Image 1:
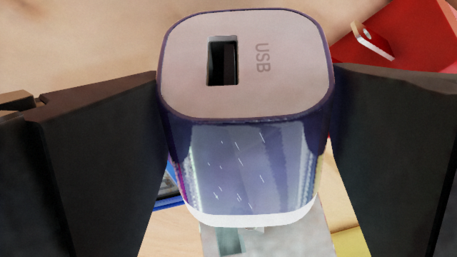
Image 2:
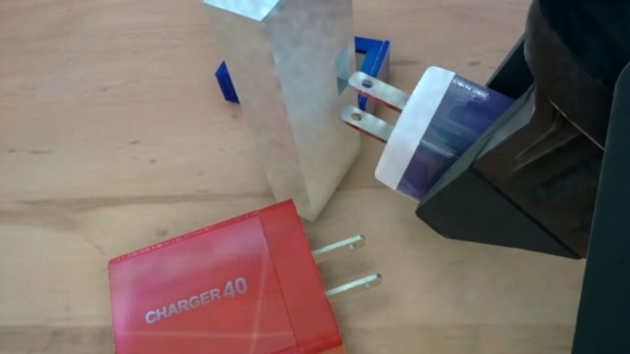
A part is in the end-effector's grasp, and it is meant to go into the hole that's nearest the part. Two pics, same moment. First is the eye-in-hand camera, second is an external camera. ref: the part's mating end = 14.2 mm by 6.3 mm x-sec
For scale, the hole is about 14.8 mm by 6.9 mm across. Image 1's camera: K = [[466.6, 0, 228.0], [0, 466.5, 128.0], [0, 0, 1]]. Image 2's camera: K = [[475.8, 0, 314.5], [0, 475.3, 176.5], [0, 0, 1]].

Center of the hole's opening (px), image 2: [342, 71]

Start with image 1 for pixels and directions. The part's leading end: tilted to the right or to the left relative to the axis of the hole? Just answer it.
Right

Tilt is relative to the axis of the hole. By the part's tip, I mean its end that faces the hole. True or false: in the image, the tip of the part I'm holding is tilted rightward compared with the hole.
True

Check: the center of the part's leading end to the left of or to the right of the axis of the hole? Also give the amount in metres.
0.005 m right

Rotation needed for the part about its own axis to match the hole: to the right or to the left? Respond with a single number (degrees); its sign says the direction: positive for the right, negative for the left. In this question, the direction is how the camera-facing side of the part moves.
10

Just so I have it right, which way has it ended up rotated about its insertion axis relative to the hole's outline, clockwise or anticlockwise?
Clockwise

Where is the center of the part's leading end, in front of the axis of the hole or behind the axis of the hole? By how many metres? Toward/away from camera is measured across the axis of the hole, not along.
0.004 m behind

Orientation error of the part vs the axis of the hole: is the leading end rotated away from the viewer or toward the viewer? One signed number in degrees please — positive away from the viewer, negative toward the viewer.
-10

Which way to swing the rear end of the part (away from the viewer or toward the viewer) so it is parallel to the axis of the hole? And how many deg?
10° toward
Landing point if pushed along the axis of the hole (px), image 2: [332, 90]
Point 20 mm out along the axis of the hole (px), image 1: [229, 198]
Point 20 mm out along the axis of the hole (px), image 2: [409, 94]
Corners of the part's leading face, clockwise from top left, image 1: [238, 188], [261, 187], [263, 235], [238, 236]
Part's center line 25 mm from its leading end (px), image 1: [247, 150]
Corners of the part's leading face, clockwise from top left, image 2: [356, 69], [345, 106], [336, 119], [346, 82]
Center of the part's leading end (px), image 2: [345, 95]
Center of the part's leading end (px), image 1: [250, 211]
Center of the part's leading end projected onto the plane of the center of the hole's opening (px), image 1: [249, 216]
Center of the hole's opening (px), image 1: [227, 226]
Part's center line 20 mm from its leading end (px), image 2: [412, 127]

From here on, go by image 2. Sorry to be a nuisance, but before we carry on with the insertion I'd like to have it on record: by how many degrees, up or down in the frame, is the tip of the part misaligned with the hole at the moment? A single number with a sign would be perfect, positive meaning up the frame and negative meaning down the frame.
+5°
